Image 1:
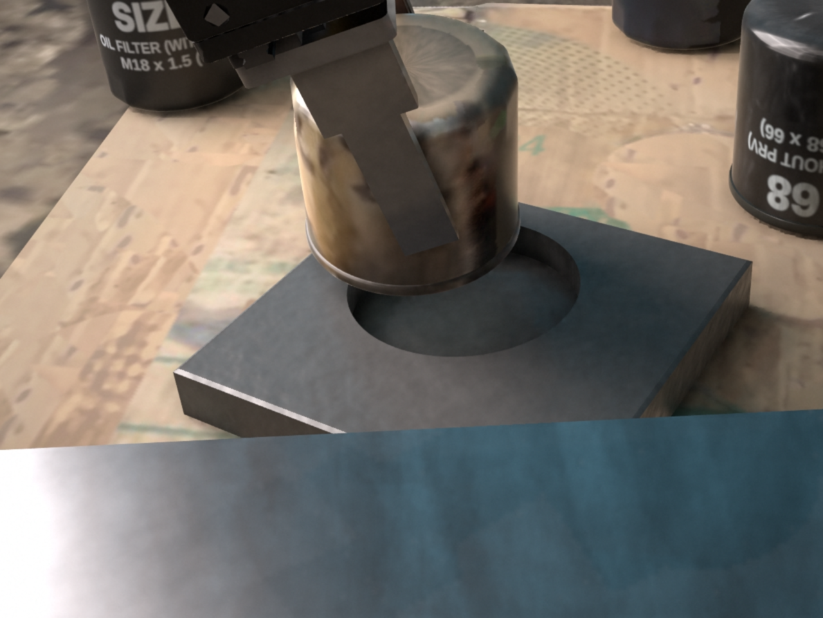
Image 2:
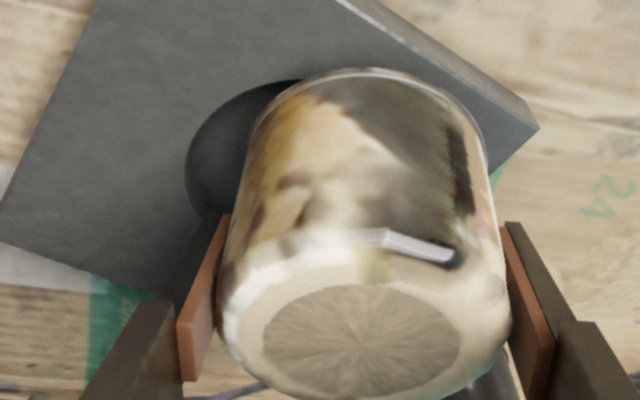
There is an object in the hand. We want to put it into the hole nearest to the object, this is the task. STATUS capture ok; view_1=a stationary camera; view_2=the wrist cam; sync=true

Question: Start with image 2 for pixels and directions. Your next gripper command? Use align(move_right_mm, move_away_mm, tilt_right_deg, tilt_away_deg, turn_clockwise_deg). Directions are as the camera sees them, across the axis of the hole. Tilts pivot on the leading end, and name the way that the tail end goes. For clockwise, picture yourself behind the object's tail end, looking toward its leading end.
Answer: align(-18.7, 12.1, 7, -1, 0)
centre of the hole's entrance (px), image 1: (462, 283)
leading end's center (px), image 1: (413, 227)
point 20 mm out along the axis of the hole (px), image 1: (458, 229)
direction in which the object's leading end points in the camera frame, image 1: [0.05, 0.72, 0.69]
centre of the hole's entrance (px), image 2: (302, 181)
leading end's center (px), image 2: (363, 166)
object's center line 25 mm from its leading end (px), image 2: (362, 229)
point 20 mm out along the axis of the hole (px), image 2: (305, 225)
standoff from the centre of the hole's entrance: 11.3 mm
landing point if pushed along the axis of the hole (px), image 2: (359, 142)
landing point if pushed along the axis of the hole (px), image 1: (416, 256)
